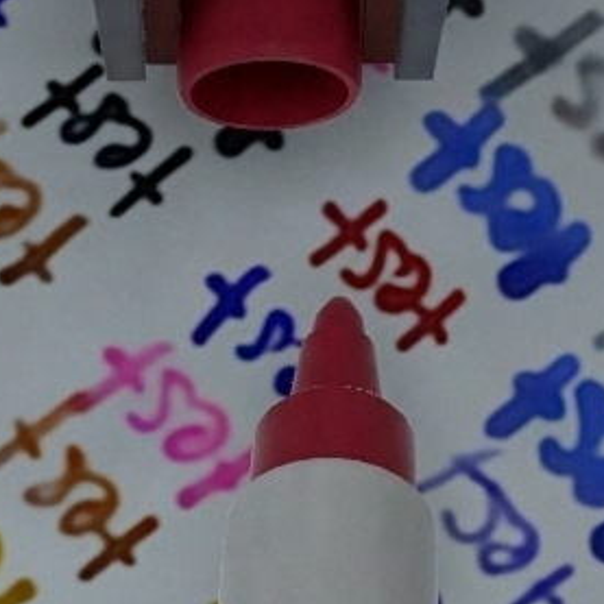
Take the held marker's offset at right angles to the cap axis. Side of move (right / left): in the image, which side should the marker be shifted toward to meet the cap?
Left

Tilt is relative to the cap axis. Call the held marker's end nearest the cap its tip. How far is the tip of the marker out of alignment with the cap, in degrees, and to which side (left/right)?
3 degrees, right

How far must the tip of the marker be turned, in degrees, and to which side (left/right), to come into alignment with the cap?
3 degrees, left

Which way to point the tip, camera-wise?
Toward the camera.

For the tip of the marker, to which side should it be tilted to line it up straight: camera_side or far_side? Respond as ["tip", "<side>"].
["tip", "camera_side"]
